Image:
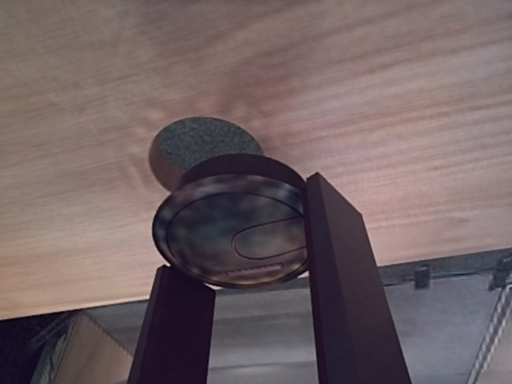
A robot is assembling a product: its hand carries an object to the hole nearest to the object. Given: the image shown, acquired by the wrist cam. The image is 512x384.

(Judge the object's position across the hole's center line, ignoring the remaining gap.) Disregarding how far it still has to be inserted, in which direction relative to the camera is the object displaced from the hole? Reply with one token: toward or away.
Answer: toward
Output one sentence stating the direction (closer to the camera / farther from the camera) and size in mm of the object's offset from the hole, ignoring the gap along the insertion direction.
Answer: The object is 13.7 mm closer to the camera.
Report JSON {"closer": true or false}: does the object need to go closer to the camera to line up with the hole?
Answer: {"closer": false}
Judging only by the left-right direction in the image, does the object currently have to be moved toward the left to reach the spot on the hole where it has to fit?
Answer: Yes
